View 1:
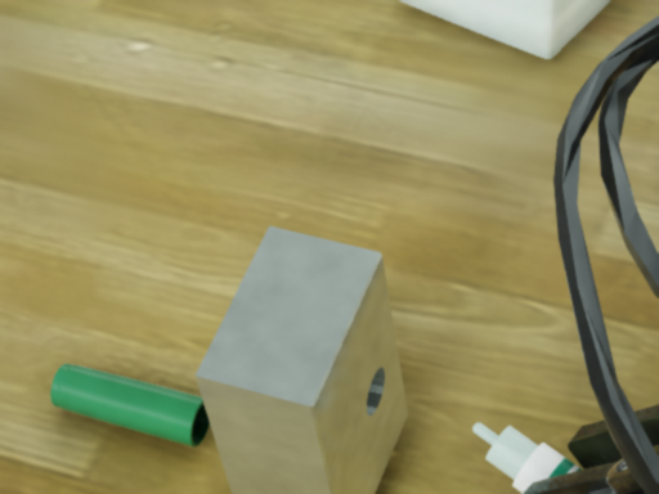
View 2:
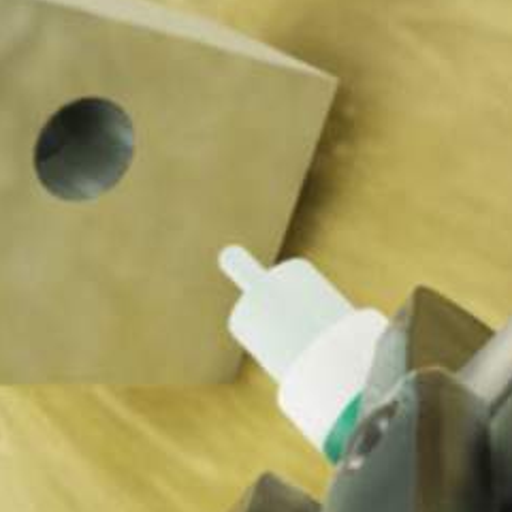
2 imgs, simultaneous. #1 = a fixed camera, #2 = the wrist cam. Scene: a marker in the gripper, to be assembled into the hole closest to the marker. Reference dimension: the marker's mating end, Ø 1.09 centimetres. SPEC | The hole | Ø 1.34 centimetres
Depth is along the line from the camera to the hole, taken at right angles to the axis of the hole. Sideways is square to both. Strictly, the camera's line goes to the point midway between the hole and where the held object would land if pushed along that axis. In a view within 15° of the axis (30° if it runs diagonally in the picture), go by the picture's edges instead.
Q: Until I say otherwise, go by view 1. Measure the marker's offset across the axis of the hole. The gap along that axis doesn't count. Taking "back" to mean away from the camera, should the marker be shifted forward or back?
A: forward
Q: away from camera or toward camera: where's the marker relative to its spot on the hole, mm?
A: away from camera, 1 mm
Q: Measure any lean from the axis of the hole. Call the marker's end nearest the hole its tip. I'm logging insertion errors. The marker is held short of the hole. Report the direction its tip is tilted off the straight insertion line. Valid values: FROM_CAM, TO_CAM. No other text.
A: TO_CAM
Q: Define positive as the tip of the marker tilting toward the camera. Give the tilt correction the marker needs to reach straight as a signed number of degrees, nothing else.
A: -3
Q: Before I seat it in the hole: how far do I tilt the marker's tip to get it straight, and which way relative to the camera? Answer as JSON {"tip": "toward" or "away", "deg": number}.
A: {"tip": "away", "deg": 3}
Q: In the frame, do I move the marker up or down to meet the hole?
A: up
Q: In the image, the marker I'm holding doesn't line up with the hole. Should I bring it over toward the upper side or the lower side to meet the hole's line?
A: upper
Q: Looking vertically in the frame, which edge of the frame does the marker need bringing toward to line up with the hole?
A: The top edge
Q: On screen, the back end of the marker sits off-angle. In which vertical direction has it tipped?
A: Down
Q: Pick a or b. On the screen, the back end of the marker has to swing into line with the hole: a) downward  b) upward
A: b
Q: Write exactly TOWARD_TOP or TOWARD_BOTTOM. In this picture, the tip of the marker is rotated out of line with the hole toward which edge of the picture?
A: TOWARD_TOP
